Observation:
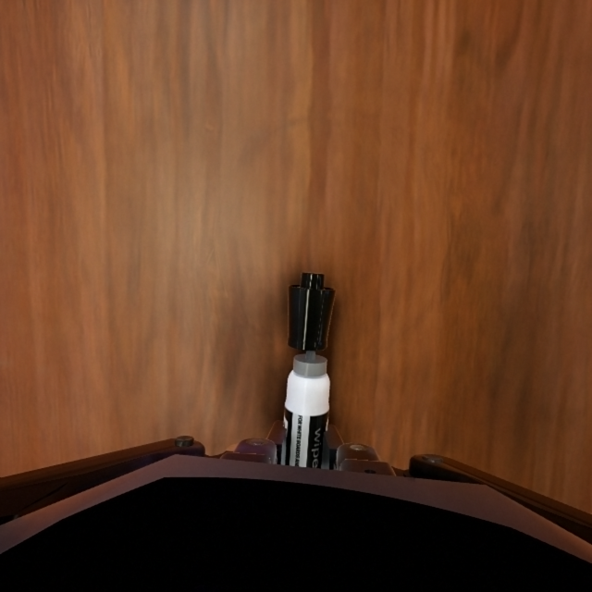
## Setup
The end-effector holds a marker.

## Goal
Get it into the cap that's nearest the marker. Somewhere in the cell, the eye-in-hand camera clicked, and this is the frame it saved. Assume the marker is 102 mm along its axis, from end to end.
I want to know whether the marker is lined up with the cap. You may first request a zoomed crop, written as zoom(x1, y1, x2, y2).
zoom(230, 320, 370, 460)
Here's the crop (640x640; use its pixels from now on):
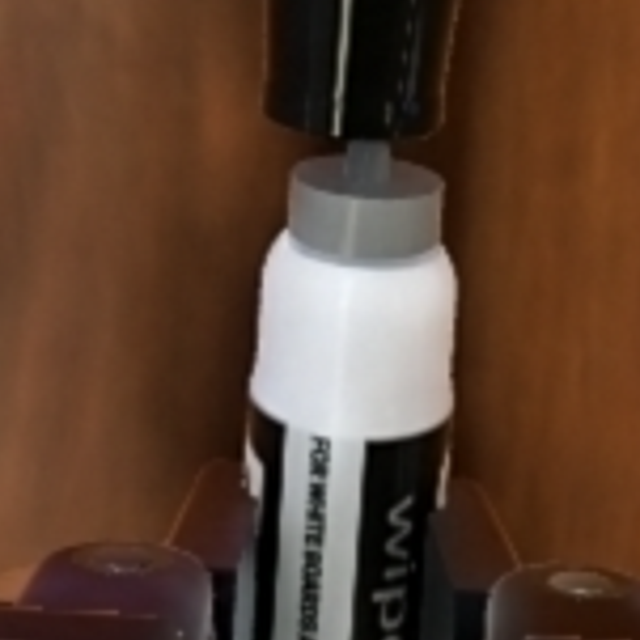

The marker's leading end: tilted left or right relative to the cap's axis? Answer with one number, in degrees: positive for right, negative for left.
-0.9

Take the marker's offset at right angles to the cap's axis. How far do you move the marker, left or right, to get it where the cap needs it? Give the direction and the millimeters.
1.8 mm left

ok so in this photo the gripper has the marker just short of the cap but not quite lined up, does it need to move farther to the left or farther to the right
farther to the left

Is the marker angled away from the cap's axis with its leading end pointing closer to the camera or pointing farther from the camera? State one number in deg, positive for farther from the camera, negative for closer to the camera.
0.0

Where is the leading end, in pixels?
x=370, y=133

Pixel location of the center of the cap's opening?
x=350, y=117

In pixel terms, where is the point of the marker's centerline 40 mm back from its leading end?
x=338, y=579

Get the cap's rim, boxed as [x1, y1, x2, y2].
[268, 96, 432, 140]

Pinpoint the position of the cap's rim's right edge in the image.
x=434, y=125

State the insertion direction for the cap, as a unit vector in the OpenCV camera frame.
[0.08, -0.99, -0.10]

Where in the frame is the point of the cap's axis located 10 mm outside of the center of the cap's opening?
x=341, y=231

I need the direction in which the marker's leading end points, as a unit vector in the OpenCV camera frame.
[0.07, -0.99, -0.10]

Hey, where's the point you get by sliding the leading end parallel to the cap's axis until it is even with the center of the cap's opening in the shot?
x=371, y=120

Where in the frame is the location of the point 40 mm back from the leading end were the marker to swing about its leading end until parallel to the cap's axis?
x=331, y=579
